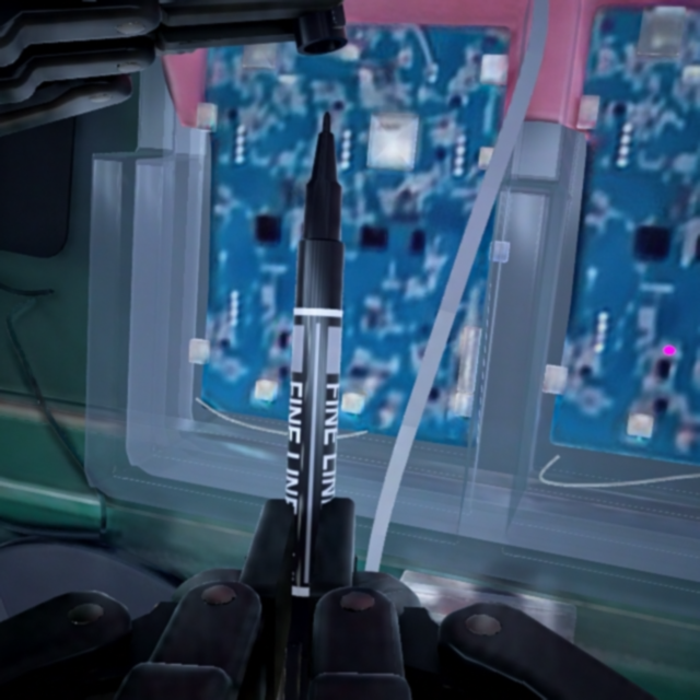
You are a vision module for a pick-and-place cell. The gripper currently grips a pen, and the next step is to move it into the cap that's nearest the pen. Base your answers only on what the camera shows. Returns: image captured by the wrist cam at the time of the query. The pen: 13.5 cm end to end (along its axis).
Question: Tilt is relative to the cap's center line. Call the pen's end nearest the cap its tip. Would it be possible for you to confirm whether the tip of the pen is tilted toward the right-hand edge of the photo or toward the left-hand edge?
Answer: It is tilted toward the right-hand edge.

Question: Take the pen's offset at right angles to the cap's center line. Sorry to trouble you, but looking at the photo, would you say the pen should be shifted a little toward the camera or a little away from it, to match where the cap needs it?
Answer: away

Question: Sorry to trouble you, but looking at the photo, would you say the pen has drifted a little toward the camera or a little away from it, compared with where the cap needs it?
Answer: toward

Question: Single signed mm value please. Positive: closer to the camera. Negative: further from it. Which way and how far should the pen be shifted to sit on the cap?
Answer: -8.8

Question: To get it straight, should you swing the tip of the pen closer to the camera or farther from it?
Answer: closer

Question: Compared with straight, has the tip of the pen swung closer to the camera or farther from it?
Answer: farther

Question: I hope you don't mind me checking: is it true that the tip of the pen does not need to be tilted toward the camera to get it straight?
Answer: No

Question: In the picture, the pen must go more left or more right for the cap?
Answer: More right

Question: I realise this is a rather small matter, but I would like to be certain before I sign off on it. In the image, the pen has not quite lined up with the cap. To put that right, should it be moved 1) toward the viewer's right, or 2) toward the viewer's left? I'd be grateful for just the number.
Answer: 1

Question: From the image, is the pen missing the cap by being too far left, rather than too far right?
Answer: Yes
